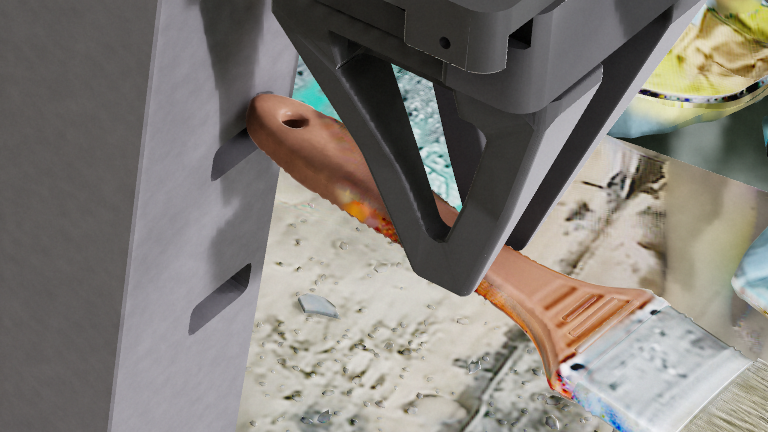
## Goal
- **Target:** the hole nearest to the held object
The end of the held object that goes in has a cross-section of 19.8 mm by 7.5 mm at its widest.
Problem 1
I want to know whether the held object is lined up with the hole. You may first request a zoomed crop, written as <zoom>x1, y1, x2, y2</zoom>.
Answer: <zoom>180, 0, 410, 230</zoom>
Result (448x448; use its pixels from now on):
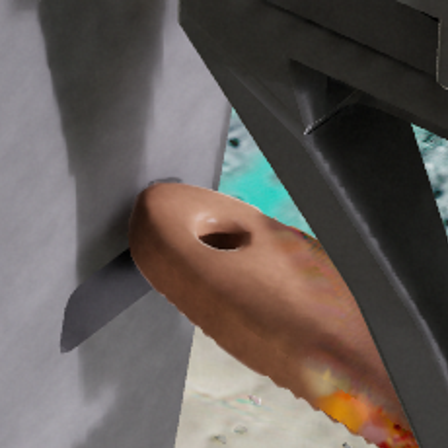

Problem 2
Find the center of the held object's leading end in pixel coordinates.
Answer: (139, 205)

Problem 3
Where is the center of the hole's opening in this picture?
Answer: (125, 280)

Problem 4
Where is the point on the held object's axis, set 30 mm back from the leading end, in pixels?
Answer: (343, 339)

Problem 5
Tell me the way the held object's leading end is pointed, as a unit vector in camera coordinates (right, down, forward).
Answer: [-0.79, -0.52, 0.33]

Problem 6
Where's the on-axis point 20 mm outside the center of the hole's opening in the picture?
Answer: (258, 366)

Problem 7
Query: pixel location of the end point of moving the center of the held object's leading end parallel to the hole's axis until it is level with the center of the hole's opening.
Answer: (138, 204)

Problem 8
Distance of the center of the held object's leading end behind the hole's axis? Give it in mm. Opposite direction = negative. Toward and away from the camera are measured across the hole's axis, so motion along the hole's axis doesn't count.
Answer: -8.6

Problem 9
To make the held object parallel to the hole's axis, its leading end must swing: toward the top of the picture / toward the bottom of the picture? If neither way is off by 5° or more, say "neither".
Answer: neither

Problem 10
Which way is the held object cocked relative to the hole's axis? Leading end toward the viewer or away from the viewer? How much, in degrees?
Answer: Toward, 1°

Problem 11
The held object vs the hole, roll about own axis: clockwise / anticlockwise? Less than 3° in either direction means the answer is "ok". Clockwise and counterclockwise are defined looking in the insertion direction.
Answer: Clockwise

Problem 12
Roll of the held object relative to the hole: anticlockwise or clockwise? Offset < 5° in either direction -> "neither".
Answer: Clockwise

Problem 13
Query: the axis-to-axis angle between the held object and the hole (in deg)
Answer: 1°
